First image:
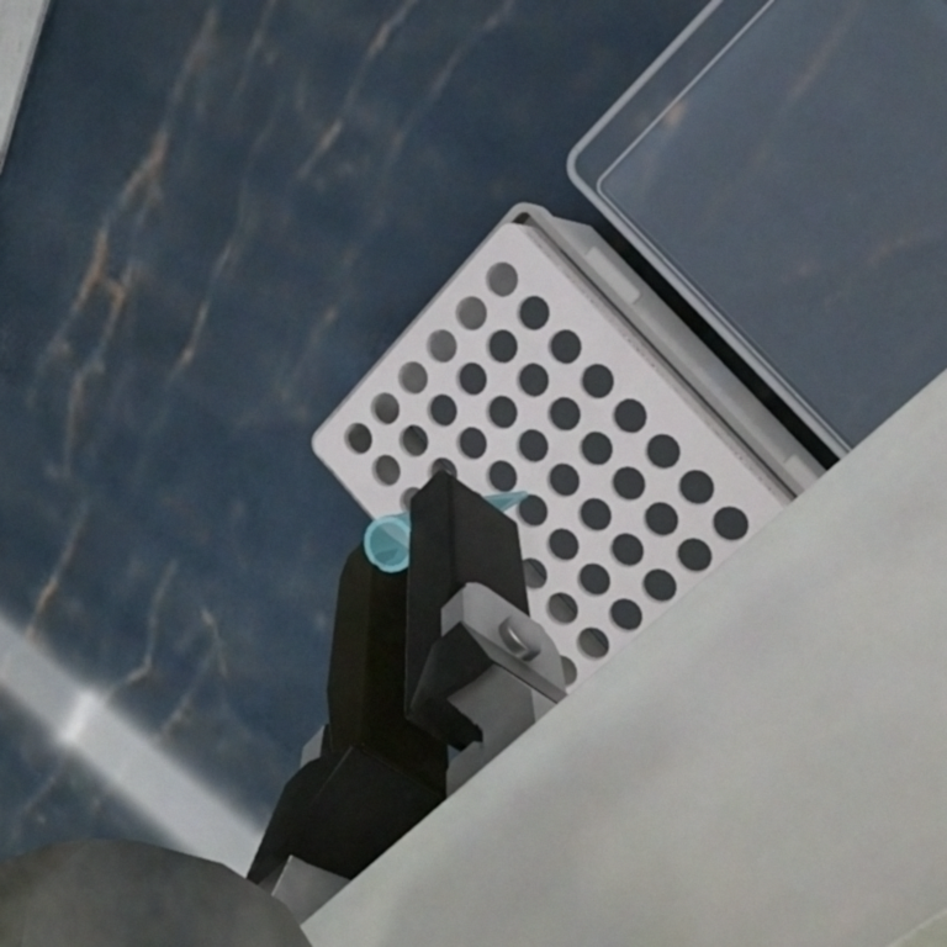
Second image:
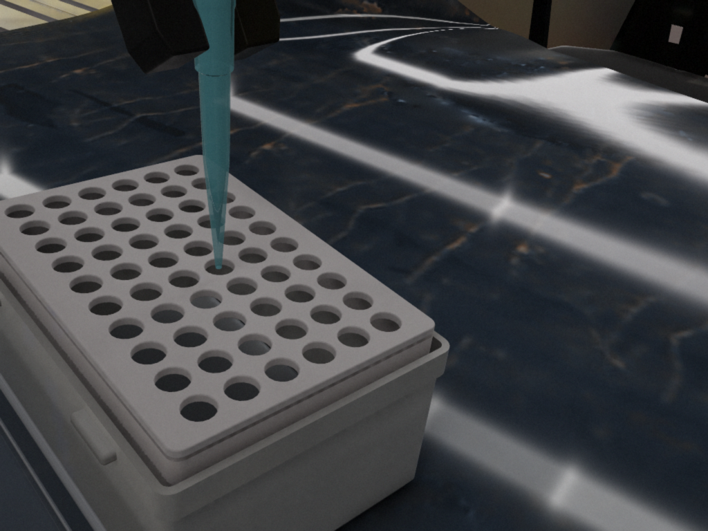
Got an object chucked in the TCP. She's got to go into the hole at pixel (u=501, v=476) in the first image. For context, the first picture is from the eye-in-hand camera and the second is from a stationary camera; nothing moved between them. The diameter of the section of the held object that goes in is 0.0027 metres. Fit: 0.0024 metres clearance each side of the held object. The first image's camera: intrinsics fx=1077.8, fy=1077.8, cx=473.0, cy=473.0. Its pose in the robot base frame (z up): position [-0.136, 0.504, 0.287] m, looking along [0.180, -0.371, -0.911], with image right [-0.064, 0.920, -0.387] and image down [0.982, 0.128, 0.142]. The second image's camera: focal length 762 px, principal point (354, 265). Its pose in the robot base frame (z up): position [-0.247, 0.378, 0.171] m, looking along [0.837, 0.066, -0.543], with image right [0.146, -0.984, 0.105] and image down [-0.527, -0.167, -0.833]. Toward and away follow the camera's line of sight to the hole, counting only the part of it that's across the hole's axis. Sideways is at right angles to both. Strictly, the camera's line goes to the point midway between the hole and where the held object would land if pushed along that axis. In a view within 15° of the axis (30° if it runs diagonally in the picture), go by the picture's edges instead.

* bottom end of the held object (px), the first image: (524, 494)
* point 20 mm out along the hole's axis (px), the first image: (467, 490)
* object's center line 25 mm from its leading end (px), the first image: (484, 508)
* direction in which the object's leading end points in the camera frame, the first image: [0.37, -0.10, 0.92]
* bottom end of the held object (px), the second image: (218, 267)
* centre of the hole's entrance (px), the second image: (241, 285)
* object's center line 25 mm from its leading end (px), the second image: (217, 182)
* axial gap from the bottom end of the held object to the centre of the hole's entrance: 3 mm
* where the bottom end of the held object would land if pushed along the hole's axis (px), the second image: (218, 275)
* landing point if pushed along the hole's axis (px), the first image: (528, 492)
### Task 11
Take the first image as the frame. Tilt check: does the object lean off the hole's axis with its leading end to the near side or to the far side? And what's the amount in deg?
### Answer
far side, 2°
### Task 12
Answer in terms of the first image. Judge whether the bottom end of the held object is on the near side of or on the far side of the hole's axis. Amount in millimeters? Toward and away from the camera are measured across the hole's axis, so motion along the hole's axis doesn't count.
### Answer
near side, 5 mm
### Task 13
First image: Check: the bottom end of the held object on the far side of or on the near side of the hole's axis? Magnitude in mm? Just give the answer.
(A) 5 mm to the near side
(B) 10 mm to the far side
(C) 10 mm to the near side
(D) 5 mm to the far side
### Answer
A
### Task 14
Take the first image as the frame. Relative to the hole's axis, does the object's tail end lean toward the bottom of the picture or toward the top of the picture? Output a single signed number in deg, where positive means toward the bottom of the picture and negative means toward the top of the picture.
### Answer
-2
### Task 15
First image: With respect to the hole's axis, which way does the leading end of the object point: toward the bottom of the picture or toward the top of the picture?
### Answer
down
